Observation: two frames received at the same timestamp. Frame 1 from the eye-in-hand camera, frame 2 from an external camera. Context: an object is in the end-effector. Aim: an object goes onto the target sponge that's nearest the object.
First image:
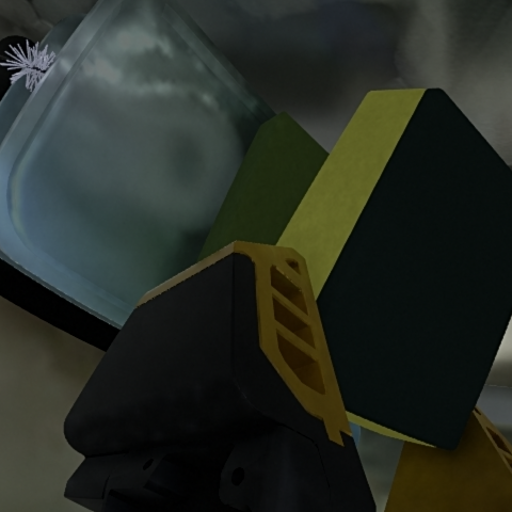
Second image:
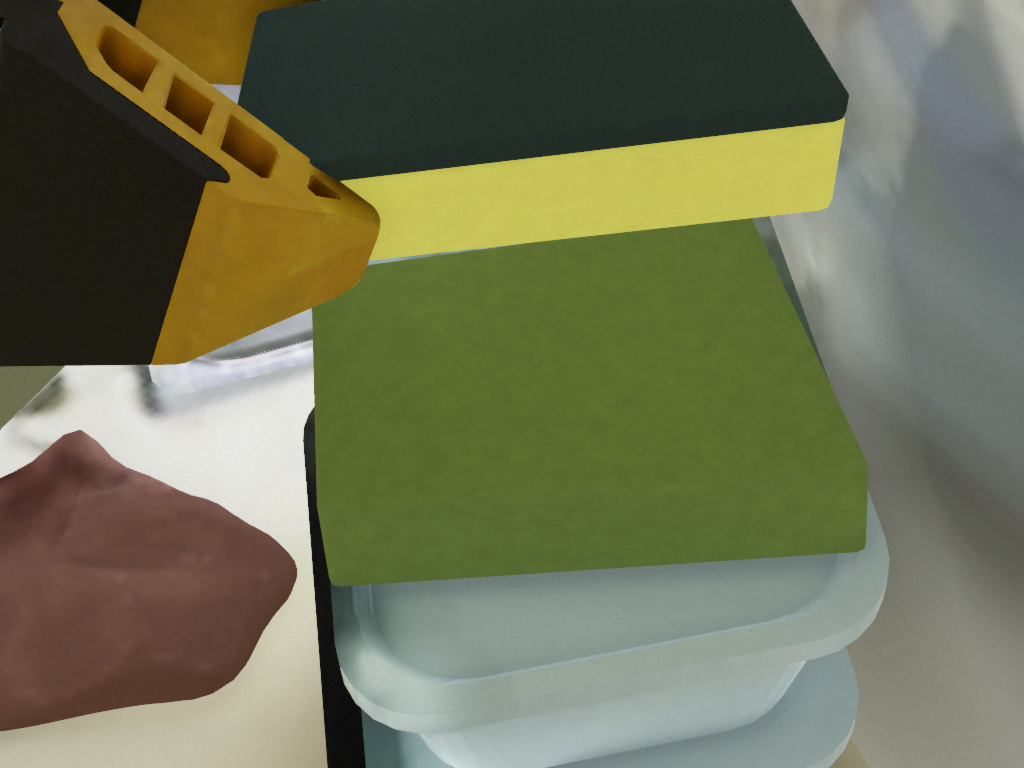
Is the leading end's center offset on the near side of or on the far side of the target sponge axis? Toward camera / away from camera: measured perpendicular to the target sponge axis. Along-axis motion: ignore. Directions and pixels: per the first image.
near side

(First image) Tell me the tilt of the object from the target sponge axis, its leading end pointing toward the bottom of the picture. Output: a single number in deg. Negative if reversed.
0

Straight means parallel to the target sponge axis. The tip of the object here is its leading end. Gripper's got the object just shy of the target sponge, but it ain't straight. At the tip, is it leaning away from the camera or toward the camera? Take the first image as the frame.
Away
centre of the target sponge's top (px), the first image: (298, 261)
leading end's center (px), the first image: (384, 268)
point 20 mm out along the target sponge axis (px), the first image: (337, 264)
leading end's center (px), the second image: (524, 153)
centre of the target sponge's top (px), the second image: (564, 362)
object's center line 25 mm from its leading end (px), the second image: (501, 31)
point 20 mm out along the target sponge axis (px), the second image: (561, 293)
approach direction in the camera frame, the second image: [0.05, 0.68, 0.74]
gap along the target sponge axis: 48.6 mm
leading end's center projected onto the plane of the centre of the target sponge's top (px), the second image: (535, 332)
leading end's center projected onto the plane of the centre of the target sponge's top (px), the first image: (280, 260)
